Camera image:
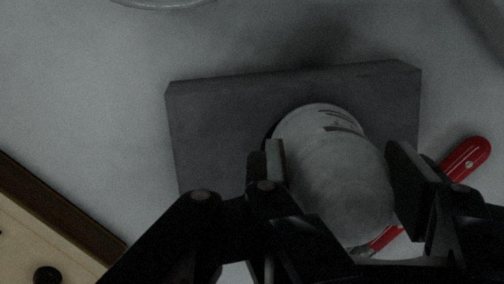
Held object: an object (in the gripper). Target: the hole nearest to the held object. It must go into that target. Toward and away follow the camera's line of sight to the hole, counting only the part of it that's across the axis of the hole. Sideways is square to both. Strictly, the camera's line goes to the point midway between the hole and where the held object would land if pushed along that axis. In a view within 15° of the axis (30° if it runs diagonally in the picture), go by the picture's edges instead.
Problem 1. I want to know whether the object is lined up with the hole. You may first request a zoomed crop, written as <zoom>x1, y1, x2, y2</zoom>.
<zoom>160, 30, 400, 270</zoom>
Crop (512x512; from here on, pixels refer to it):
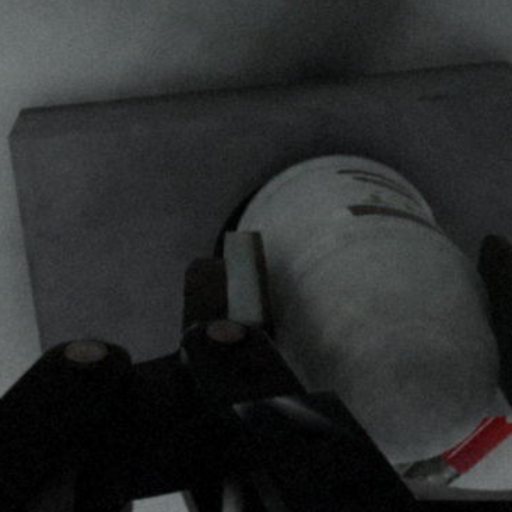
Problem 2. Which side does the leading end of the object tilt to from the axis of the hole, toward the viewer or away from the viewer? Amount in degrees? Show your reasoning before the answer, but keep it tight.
Leading end at (335, 256)
50 mm back along its center line: (381, 337)
If it were straight, that would be at (397, 364)
The difference has a component of 30.5 px toward the viewer
At about 5.13 px/mm, that's 30.5 / 5.13 = 5.9 mm
Its back end leans asin(5.9 / 50) = 7° that way, so its leading end points away from the viewer
Final answer: away, 7°
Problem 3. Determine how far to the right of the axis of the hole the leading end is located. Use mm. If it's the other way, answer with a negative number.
4.8
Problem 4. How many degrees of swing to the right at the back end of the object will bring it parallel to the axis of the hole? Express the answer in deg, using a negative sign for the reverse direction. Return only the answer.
0
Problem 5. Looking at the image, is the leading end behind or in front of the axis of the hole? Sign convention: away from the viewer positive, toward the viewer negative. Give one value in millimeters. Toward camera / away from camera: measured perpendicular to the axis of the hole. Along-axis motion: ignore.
-2.7
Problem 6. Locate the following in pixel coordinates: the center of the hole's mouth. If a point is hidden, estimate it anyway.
(317, 269)
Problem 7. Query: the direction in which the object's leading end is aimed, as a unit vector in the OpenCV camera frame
[-0.01, -0.25, 0.97]
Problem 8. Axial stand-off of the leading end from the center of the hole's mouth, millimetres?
4.4 mm
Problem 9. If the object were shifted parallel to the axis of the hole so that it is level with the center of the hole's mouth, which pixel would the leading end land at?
(330, 249)
